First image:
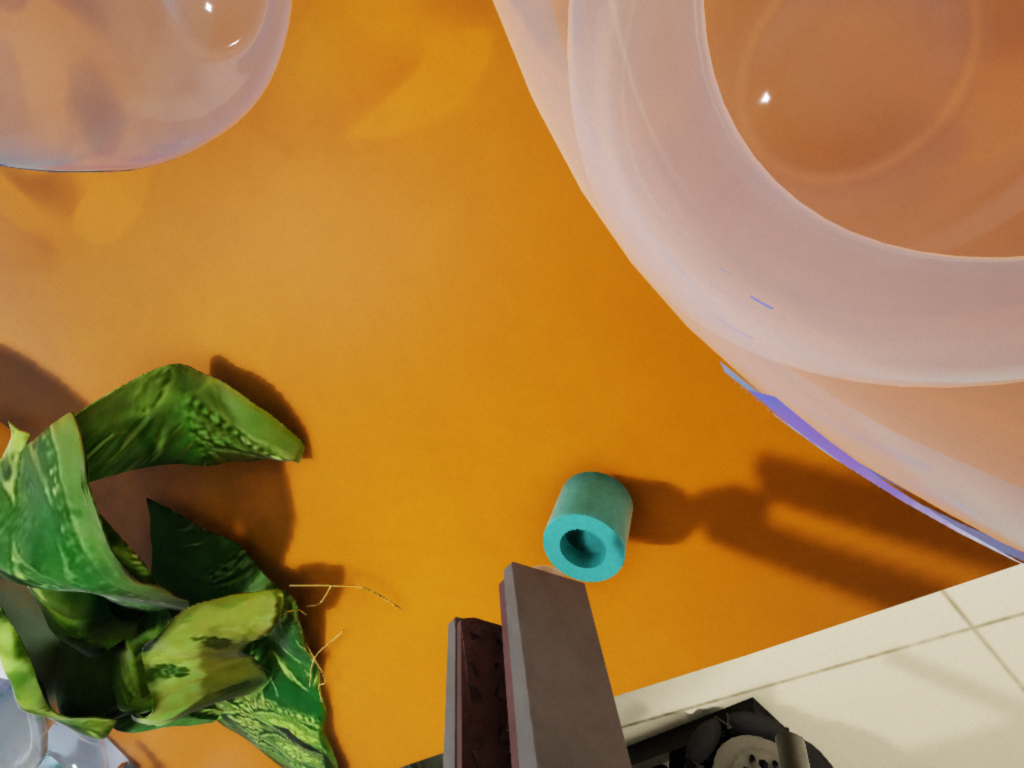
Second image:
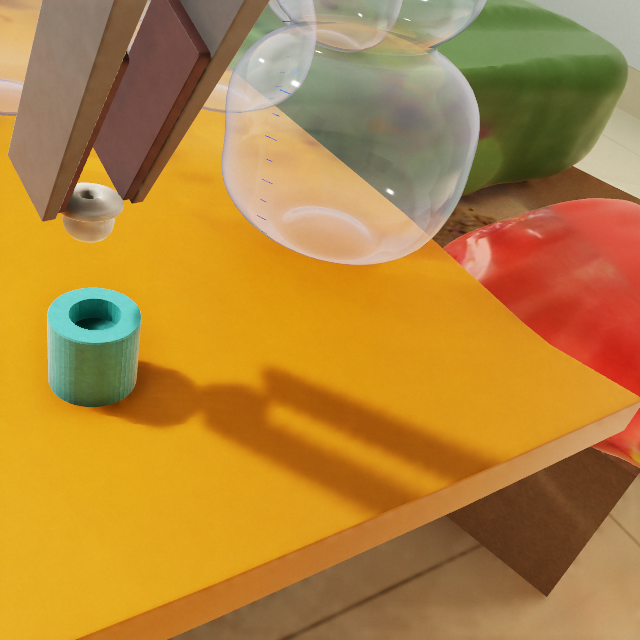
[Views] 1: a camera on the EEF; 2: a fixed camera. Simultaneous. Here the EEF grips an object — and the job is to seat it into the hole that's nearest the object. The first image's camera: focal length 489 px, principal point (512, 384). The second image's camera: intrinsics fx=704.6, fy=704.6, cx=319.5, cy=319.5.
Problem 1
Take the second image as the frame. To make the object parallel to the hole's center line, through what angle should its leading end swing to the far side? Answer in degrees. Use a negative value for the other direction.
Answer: 1
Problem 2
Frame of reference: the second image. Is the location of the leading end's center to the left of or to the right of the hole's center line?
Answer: left
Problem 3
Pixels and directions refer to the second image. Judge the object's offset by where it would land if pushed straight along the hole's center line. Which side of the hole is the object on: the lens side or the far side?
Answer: the far side
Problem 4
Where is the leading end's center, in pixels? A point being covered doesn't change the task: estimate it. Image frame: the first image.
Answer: (547, 580)
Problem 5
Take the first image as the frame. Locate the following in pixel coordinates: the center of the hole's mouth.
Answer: (582, 549)
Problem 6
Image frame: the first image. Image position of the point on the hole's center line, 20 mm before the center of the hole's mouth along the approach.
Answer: (568, 598)
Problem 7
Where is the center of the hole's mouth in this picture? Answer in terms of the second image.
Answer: (95, 313)
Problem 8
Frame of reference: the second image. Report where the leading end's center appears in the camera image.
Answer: (88, 232)
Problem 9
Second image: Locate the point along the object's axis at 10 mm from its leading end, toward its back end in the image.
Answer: (89, 199)
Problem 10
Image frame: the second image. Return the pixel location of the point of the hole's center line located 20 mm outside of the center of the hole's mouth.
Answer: (97, 253)
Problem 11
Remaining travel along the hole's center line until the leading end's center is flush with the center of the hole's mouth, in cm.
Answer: 2.15 cm
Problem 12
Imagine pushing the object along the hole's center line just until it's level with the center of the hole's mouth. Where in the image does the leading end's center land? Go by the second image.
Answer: (86, 296)
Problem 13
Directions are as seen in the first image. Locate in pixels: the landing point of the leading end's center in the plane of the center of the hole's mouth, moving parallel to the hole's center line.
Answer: (565, 529)
